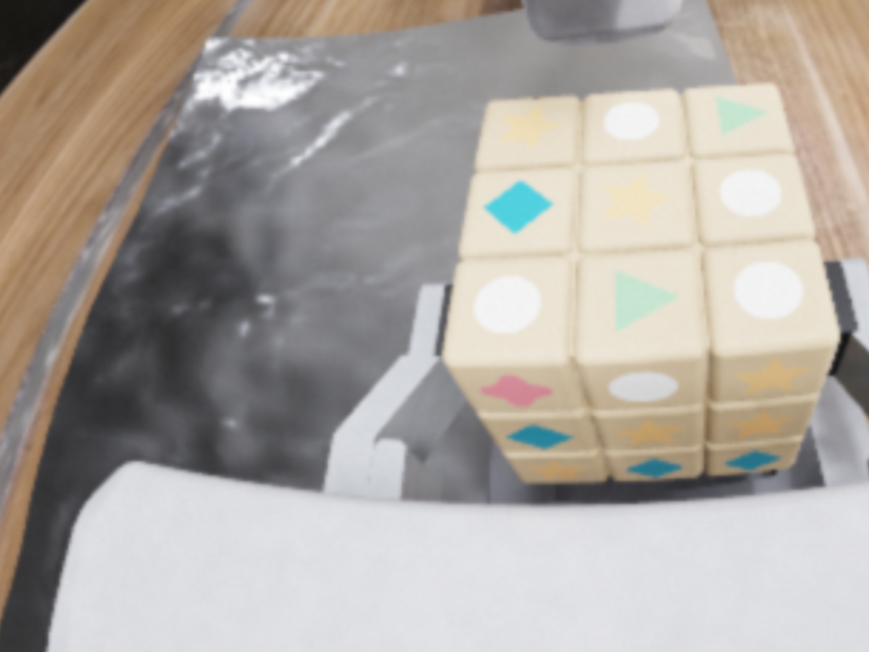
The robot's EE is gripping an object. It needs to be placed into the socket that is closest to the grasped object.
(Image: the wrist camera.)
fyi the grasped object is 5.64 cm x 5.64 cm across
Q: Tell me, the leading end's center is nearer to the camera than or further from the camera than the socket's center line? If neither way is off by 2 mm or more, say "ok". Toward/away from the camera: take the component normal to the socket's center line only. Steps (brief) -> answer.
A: Leading end at (651, 364), socket at (651, 392)
Gap along the axis ≈ 34.7 mm
Pushed straight in, it lands at (662, 428)
Its miss has a component of 36.6 px nearer to the camera
Scale that way ≈ 3.25 px/mm
Offset = 36.6 / 3.25 = 11.3 mm
Answer: nearer

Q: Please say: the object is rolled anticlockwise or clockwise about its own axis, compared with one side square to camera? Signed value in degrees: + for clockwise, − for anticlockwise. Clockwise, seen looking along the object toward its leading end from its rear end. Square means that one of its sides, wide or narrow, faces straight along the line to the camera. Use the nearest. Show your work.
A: Across its leading end, its midline runs from (527, 368) to (775, 354)
Square to the camera, that would run from (527, 374) to (774, 348)
So it's rolled about 3° clockwise
Answer: 3

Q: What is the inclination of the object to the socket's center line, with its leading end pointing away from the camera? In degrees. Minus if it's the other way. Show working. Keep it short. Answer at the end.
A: Leading end at (651, 364)
50 mm back along its center line: (636, 225)
If it were straight, that would be at (625, 214)
The difference has a component of 11.7 px nearer to the camera
At about 4.4 px/mm, that's 11.7 / 4.4 = 2.7 mm
Its rear end leans asin(2.7 / 50) = 3° that way, so its leading end points further from the camera
Answer: 3

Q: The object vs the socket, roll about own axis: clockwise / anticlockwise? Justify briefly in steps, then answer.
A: Across its leading end, its midline runs from (527, 368) to (775, 354)
Matched to the socket, that would run from (527, 374) to (774, 349)
So it's rolled about 3° clockwise
Answer: clockwise
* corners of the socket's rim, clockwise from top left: (545, 316), (741, 293), (779, 475), (546, 502)
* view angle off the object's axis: 27°
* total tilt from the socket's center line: 3°
